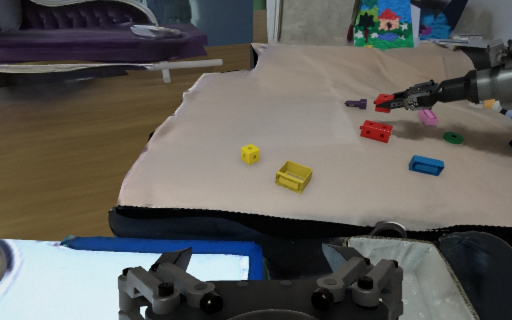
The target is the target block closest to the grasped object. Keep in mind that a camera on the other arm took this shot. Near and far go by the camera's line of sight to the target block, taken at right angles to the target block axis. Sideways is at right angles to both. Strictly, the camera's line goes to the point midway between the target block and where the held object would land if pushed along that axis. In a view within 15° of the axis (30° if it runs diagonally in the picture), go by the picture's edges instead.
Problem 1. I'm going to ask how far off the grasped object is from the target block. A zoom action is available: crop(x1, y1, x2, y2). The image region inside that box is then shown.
crop(330, 70, 430, 170)
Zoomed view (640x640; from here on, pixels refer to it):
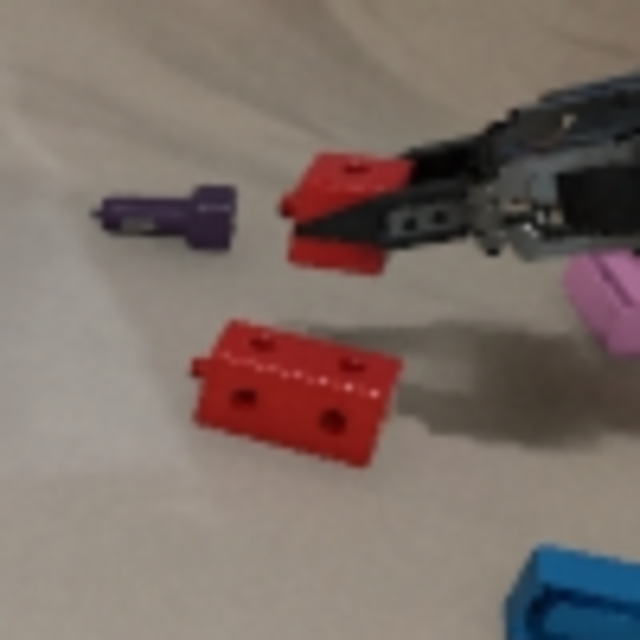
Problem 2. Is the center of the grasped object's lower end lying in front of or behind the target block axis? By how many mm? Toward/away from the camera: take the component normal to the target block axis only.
Can't tell exactly from this view: probably between 10.0 mm in front and 15.0 mm behind. A closer look or another angle would help.
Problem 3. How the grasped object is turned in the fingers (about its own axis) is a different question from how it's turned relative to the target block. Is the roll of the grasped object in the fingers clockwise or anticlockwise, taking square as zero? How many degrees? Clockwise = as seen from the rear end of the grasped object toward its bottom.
Hard to tell from this view: somewhere between 27° clockwise and 5° anticlockwise. I'd look again from closer, or from another side.
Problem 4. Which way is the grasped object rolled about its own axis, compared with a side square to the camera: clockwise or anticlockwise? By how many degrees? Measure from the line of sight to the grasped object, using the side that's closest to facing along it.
Can't tell exactly from this view: somewhere between 16° clockwise and 15° anticlockwise. A closer look or another angle would help.
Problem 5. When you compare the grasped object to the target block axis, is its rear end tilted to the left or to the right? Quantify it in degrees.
left, 6°
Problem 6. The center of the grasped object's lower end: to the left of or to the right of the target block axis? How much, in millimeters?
Unclear from this view: somewhere between 6.0 mm left and 5.0 mm right. I'd look again from closer, or from another side.
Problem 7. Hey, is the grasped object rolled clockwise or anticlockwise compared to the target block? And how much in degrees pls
Can't tell exactly from this view: somewhere between 21° clockwise and 11° anticlockwise. A closer look or another angle would help.
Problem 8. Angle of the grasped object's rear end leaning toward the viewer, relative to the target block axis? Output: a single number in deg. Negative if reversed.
0
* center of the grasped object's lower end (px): (342, 255)
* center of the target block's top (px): (306, 354)
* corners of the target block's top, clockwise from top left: (231, 316), (404, 358), (387, 394), (209, 349)
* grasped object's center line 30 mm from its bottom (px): (354, 182)
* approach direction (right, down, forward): [-0.01, 0.82, 0.58]
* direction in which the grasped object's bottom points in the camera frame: [0.08, 0.84, 0.53]
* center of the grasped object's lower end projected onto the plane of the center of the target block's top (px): (314, 355)
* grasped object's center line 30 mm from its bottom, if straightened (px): (362, 183)
